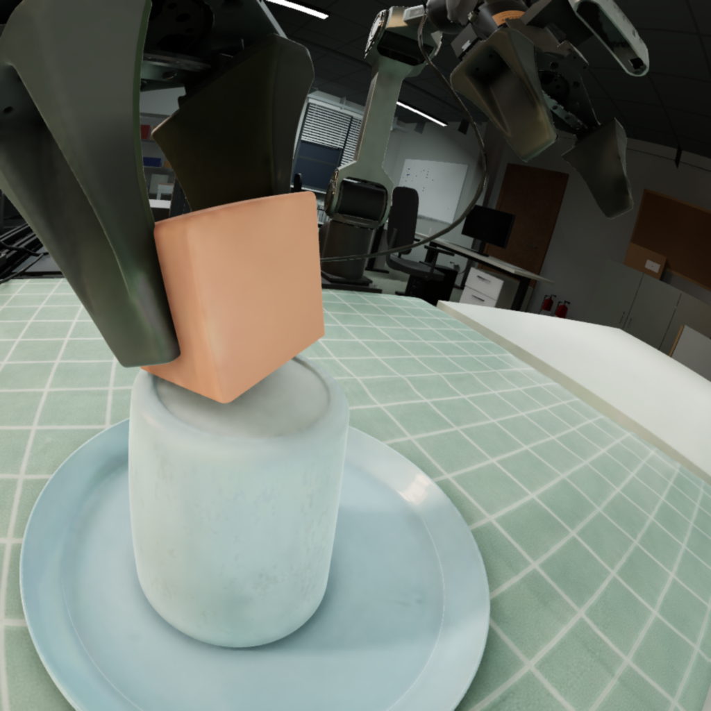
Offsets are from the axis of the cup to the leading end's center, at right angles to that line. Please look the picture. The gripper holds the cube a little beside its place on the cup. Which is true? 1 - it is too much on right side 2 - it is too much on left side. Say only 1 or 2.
2
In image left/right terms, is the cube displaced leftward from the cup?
Yes
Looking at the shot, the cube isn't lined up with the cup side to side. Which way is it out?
Left
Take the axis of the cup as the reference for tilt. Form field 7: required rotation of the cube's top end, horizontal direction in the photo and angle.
Right, 17°
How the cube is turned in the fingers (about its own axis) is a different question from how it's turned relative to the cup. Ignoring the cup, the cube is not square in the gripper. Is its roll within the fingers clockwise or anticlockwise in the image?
Clockwise
